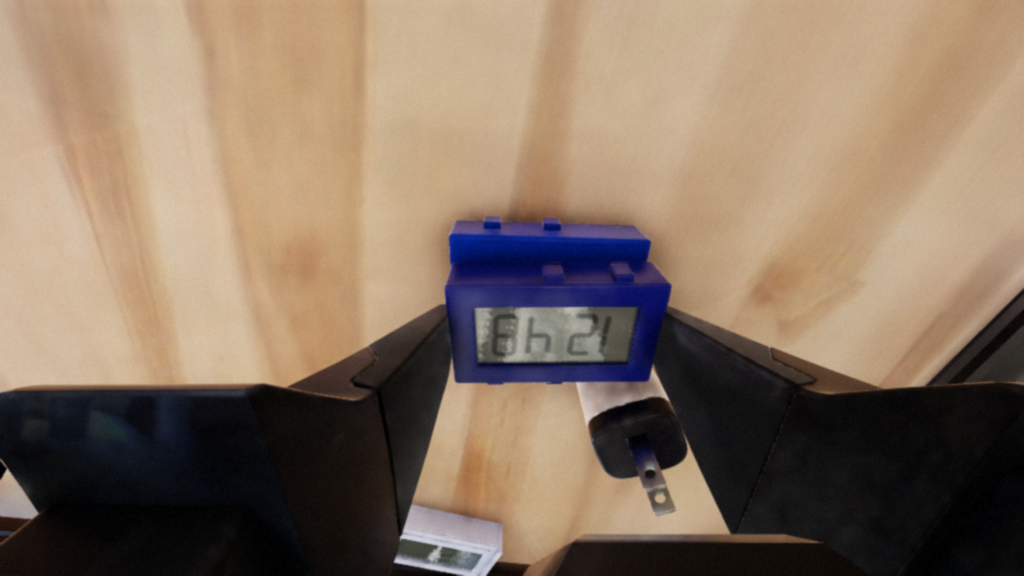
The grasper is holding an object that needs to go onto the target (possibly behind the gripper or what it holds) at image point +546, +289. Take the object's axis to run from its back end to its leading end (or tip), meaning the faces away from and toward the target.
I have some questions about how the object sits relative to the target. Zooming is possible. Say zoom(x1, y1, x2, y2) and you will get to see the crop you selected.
zoom(410, 110, 760, 460)
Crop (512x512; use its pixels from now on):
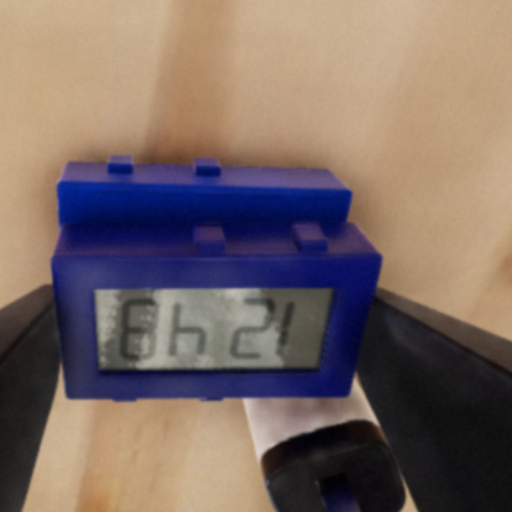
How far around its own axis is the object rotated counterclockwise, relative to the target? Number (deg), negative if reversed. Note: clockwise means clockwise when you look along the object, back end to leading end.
+2
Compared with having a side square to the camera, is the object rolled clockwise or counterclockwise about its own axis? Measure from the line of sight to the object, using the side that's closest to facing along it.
Clockwise
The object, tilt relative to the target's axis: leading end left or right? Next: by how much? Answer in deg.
0°
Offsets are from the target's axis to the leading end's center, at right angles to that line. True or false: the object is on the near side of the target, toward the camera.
False
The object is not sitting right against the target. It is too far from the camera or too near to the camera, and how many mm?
Too far from the camera, by 6.7 mm.
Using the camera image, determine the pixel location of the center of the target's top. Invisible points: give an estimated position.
(199, 263)
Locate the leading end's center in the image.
(204, 292)
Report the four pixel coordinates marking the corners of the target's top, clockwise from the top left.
(53, 181), (357, 190), (323, 332), (61, 326)
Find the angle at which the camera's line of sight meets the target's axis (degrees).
29°
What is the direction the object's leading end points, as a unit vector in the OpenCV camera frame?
[-0.01, -0.48, 0.88]
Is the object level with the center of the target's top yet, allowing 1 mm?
Yes
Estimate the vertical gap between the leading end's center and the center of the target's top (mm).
0.9 mm
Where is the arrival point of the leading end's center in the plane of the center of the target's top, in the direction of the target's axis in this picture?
(203, 289)
